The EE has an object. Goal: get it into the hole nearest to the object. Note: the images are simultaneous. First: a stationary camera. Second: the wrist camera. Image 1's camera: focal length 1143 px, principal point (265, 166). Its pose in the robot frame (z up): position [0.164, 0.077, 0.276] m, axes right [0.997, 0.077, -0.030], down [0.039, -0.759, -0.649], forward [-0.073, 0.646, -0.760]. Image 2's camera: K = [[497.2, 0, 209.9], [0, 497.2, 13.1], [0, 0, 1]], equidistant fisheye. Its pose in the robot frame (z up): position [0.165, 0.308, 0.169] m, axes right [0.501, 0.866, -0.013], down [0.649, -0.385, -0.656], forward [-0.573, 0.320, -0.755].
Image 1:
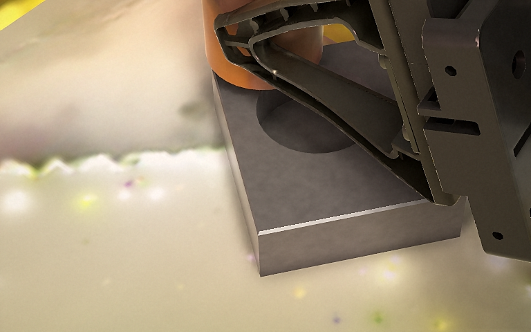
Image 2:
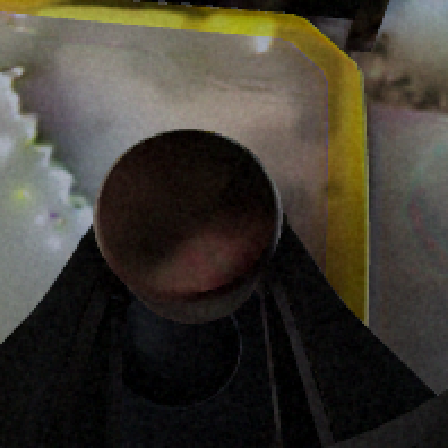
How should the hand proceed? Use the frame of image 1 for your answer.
Move the object 14.8 mm to the right and 17.0 mm toward the viewer. Then guide it straight in.
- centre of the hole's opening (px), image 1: (316, 107)
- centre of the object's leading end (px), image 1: (264, 48)
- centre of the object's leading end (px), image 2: (193, 257)
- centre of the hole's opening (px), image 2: (170, 344)
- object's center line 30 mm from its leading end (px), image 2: (188, 222)
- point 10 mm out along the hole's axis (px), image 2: (166, 342)
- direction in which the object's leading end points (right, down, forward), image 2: [0.00, 0.66, 0.75]
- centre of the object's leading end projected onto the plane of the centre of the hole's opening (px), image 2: (194, 263)
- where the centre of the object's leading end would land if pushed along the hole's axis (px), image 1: (264, 66)
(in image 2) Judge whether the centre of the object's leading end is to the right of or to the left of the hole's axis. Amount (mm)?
right, 5.6 mm
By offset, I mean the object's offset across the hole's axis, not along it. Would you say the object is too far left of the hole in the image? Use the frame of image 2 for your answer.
No
